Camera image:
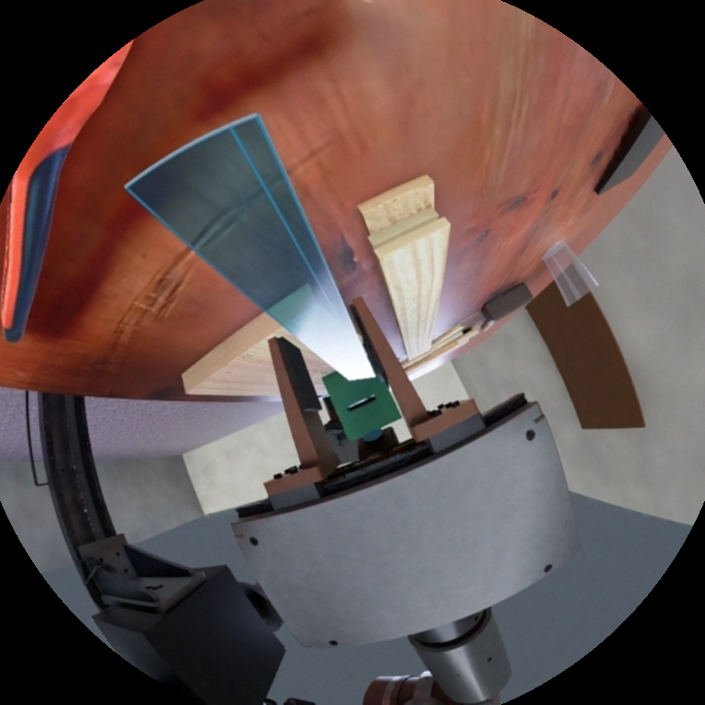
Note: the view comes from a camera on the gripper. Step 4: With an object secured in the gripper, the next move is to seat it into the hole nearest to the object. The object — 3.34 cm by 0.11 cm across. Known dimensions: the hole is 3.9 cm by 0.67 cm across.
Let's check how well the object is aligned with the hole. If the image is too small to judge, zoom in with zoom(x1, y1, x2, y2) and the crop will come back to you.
zoom(310, 330, 420, 440)
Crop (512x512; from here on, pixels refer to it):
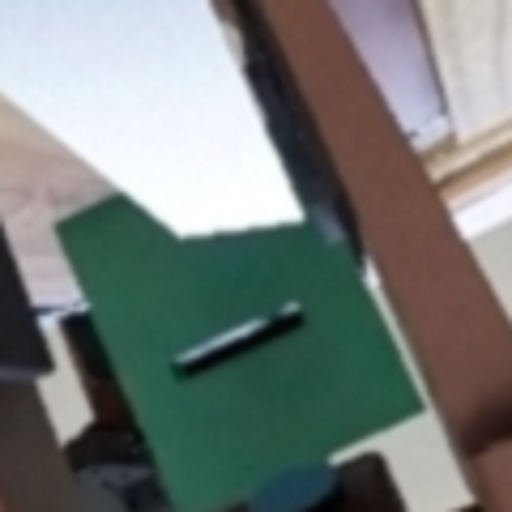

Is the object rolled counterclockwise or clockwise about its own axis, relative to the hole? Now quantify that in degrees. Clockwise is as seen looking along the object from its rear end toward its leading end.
Clockwise, 18 degrees

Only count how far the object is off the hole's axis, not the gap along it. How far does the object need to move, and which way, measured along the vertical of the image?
32 mm toward the bottom

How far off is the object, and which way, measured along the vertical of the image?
32 mm toward the top

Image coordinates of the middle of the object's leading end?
(241,225)

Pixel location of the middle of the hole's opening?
(236,343)

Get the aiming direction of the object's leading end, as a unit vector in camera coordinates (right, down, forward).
[0.14, 0.22, 0.96]

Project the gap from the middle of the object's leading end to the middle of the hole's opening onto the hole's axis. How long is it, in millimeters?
Hard to tell from nearly end-on: about 0 to 22 mm. A side view would settle it.

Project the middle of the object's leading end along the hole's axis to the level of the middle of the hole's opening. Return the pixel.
(242,226)
